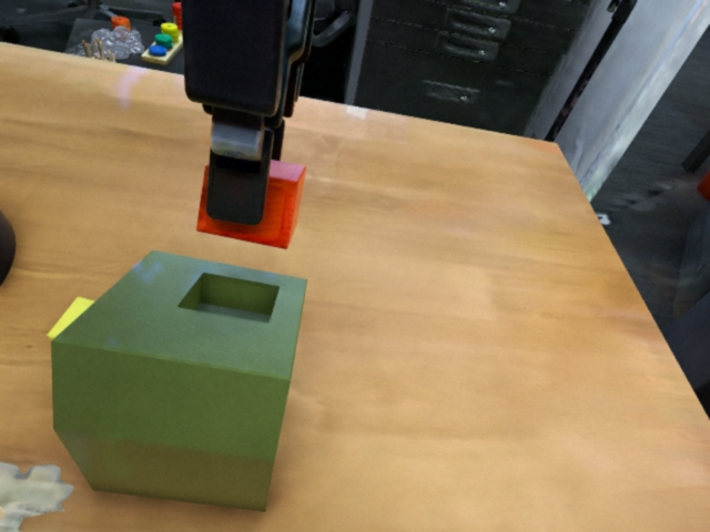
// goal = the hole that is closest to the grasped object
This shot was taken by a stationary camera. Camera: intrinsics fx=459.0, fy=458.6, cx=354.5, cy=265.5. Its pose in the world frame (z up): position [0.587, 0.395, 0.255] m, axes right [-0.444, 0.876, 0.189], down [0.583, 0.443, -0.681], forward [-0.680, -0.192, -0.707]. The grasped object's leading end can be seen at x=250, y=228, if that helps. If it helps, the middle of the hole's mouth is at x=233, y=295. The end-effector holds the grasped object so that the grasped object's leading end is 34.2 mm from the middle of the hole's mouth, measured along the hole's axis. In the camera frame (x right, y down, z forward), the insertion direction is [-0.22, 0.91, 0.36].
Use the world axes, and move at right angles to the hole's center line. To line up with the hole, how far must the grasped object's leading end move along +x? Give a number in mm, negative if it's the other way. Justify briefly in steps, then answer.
Move right ≈ -3.6 mm, along [-0.51, 0.86, -0.08]
Move to the far side ≈ -0.9 mm, along [-0.77, -0.50, -0.40]
x: -3.6 × -0.51 + -0.9 × -0.77 = 2.5 mm
Final answer: 2.5
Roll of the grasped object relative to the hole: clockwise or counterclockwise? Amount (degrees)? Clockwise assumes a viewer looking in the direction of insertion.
Clockwise, 1°
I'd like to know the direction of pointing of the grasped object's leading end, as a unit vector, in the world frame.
[0.39, 0.14, -0.91]
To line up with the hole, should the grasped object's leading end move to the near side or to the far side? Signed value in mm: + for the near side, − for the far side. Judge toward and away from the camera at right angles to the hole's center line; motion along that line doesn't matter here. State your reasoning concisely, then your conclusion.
Leading end at x=250, y=228, hole at x=233, y=295
Gap along the axis ≈ 34.2 mm
Pushed straight in, it lands at x=241, y=295
Its miss has a component of 0.9 px to the far side
Scale that way ≈ 0.97 px/mm
Offset = 0.9 / 0.97 = 0.9 mm
Final answer: 0.9
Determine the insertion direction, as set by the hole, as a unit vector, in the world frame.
[0.38, 0.14, -0.91]
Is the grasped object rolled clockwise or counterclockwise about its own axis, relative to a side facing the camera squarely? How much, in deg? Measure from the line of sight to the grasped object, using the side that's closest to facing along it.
Clockwise, 9°
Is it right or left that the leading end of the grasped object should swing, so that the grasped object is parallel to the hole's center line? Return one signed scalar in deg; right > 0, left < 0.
0
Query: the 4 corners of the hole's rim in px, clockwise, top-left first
x=202, y=271, x=279, y=286, x=268, y=323, x=176, y=307
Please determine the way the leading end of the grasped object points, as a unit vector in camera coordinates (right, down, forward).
[-0.22, 0.91, 0.35]
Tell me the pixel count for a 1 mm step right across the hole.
2.2
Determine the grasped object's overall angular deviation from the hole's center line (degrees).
1°
